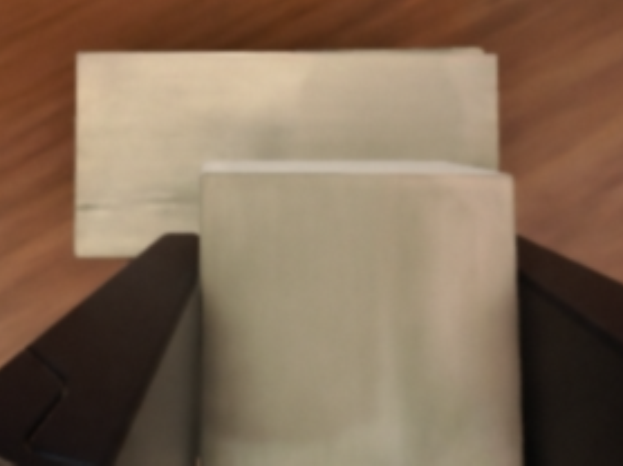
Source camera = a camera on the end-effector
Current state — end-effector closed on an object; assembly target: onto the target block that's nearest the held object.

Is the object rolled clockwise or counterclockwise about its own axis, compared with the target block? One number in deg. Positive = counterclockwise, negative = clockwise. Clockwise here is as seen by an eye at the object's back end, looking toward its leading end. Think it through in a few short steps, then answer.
Across its leading end, its midline runs from [201, 282] to [449, 283]
Matched to the target block, that would run from [201, 281] to [449, 284]
So it's rolled about 0°
=> 0
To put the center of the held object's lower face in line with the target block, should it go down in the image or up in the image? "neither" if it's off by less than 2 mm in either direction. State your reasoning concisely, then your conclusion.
Leading end at [324, 282], target block at [287, 154]
Gap along the axis ≈ 20.5 mm
Pushed straight on, it lands at [301, 255]
Its miss has a component of 100.5 px down in the image
Scale that way ≈ 7.12 px/mm
Offset = 100.5 / 7.12 = 14.1 mm
=> up
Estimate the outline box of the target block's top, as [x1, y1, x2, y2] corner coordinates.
[73, 50, 502, 260]
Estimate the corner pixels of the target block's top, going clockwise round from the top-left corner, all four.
[75, 50], [499, 52], [502, 260], [73, 258]
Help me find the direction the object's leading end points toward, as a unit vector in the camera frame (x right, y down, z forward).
[0.05, 0.09, 0.99]
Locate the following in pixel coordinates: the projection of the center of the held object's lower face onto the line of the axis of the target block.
[308, 165]
